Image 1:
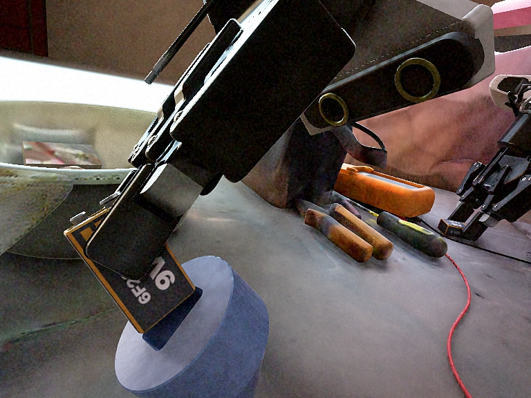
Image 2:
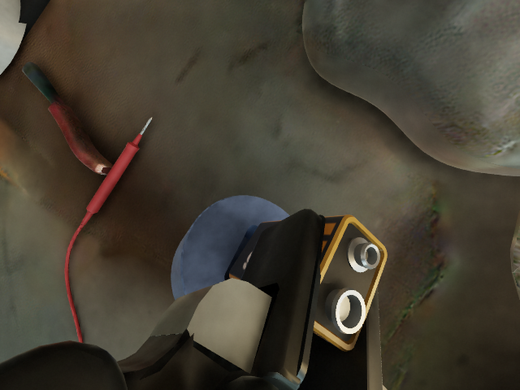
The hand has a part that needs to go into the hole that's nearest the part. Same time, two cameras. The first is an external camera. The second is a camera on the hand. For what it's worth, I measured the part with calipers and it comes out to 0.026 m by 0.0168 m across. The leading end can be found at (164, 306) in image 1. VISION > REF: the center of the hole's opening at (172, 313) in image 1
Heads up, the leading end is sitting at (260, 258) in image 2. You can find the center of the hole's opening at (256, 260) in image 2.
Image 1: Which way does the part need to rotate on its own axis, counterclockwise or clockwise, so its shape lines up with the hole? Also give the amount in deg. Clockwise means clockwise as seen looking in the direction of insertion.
Counterclockwise, 3°
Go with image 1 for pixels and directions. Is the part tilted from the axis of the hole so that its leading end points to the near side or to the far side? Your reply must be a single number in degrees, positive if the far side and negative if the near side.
-8
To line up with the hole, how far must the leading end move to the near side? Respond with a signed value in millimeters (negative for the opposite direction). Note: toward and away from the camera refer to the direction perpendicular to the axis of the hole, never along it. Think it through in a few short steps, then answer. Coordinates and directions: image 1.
Image 1: leading end at (164, 306), hole at (172, 313)
Image 2: leading end at (260, 258), hole at (256, 260)
Let g be the gap along the axis, d the offset away from image 1's camera, and s the offset downward in image 1
s ≈ -0.2 mm
In image 1 it looks 4.2 mm out along the axis: 0.85 g + 0.53 d = 4.2
In image 2 it looks -0.3 mm across the axis (down is positive): 0.78 d - 0.62 s = -0.3
Solving: g = 5.3 mm, d = -0.5 mm
So: -0.5
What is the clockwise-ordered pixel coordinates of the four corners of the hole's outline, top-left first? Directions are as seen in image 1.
(184, 280), (205, 290), (158, 353), (140, 336)
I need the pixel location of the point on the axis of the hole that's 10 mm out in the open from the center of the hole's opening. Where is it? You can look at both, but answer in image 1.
(155, 300)
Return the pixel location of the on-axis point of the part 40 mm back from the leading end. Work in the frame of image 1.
(106, 223)
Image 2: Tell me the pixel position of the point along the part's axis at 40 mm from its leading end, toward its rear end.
(334, 275)
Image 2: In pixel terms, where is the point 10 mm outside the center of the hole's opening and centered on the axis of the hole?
(267, 256)
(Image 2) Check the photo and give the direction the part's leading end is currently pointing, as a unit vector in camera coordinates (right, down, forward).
[-0.44, 0.14, 0.89]
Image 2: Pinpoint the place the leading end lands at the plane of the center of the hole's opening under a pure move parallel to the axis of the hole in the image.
(255, 260)
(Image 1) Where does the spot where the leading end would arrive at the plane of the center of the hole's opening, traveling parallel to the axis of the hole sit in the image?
(173, 313)
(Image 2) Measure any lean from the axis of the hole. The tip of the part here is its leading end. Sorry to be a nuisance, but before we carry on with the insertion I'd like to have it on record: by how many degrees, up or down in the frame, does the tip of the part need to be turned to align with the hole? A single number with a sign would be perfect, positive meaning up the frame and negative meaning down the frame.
-15°
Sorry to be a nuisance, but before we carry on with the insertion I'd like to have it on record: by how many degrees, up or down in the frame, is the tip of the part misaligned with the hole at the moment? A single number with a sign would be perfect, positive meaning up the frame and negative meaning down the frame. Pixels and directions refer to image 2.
+15°
